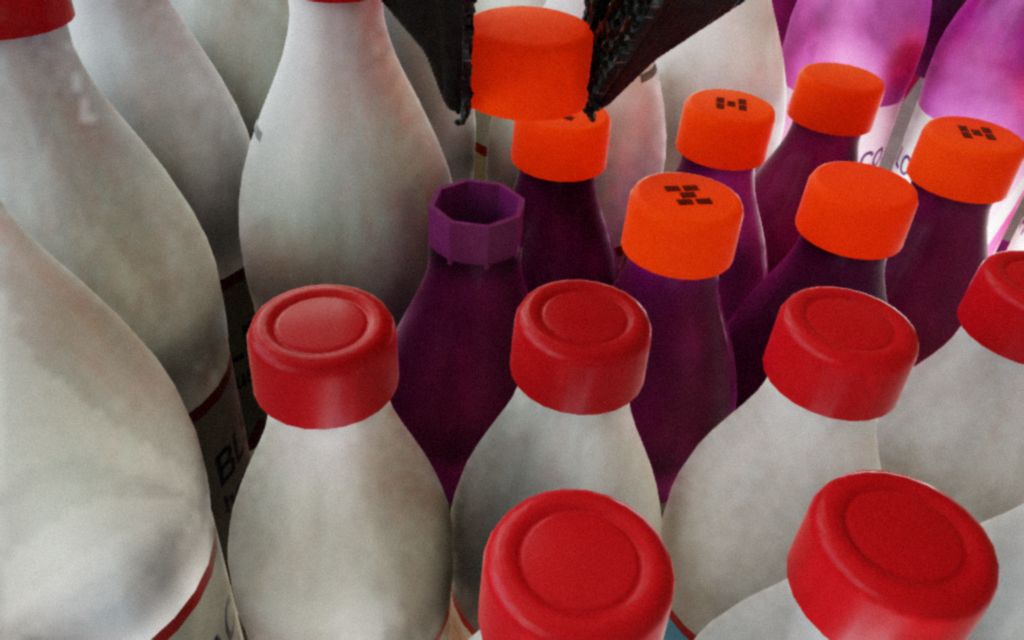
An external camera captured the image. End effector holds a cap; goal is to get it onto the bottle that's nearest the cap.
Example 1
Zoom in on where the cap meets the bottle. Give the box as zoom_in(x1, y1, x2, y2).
zoom_in(290, 0, 670, 380)
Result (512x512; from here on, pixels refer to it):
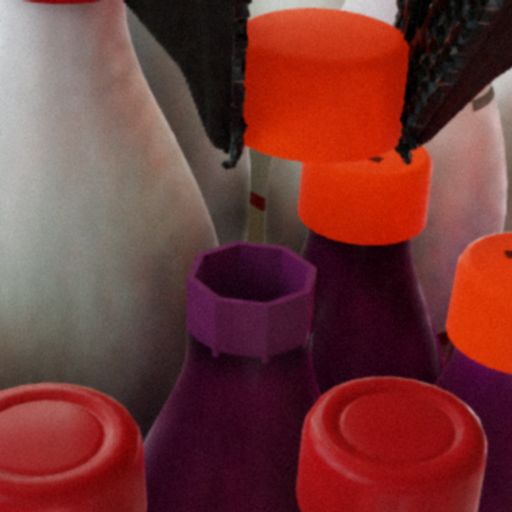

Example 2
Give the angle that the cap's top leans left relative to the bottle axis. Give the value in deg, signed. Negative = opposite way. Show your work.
Bottom at (316, 125)
10 mm back along its center line: (319, 68)
If it were straight, that would be at (320, 68)
The difference has a component of 0.7 px left
At about 6.03 px/mm, that's 0.7 / 6.03 = 0.1 mm
Its top leans asin(0.1 / 10) = 1° that way, so its bottom points right
Answer: 1

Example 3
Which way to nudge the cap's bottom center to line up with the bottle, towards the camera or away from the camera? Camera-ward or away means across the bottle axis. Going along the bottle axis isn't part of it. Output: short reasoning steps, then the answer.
Bottom at (316, 125), bottle at (252, 272)
Gap along the axis ≈ 29.8 mm
Pushed straight on, it lands at (305, 278)
Its miss has a component of 3.0 px towards the camera
Scale that way ≈ 2.65 px/mm
Offset = 3.0 / 2.65 = 1.1 mm
Answer: Away

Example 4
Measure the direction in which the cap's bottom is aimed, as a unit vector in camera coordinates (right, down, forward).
[-0.05, 0.79, 0.61]

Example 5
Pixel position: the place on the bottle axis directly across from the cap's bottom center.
(258, 119)
